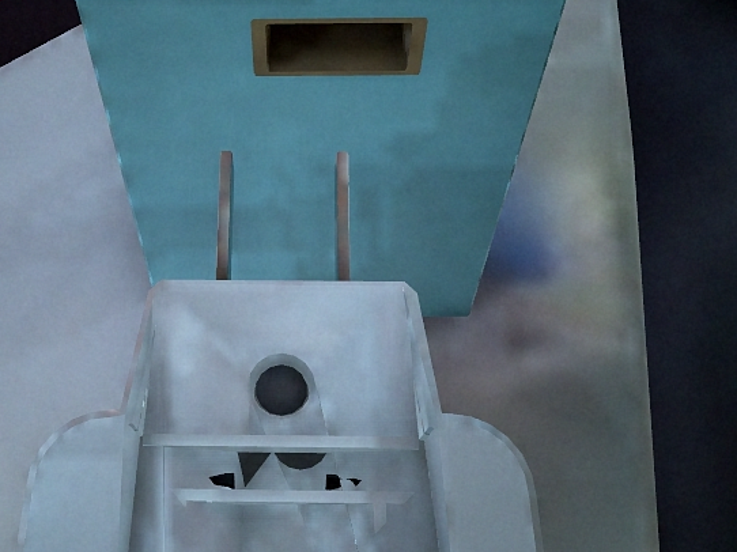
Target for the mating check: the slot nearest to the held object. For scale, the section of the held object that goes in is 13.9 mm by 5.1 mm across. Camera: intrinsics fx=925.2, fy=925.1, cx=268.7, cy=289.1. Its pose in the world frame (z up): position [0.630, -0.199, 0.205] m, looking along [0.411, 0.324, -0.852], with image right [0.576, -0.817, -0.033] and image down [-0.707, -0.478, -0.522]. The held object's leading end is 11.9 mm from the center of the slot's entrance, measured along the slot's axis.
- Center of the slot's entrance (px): (337, 47)
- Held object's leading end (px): (284, 160)
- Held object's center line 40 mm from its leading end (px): (280, 532)
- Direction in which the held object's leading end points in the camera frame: [0.02, -0.94, 0.33]
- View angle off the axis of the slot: 44°
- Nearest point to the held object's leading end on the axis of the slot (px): (339, 128)
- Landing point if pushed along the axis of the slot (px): (285, 81)
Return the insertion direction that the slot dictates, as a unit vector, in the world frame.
[0.83, 0.56, 0.00]
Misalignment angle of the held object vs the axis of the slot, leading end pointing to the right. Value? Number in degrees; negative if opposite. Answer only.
0
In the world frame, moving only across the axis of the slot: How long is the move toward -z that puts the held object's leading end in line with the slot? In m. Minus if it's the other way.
-0.005
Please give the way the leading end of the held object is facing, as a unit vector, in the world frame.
[0.81, 0.55, 0.21]
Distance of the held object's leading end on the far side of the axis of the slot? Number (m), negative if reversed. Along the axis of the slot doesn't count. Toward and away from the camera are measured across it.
0.005
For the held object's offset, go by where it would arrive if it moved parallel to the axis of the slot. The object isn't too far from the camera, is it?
Yes, it is.
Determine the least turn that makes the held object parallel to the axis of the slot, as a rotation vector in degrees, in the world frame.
[-7, 10, 0]
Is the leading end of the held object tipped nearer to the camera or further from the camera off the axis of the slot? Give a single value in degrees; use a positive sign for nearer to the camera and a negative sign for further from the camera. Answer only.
12
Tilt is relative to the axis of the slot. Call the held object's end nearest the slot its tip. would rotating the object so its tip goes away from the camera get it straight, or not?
yes
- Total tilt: 12°
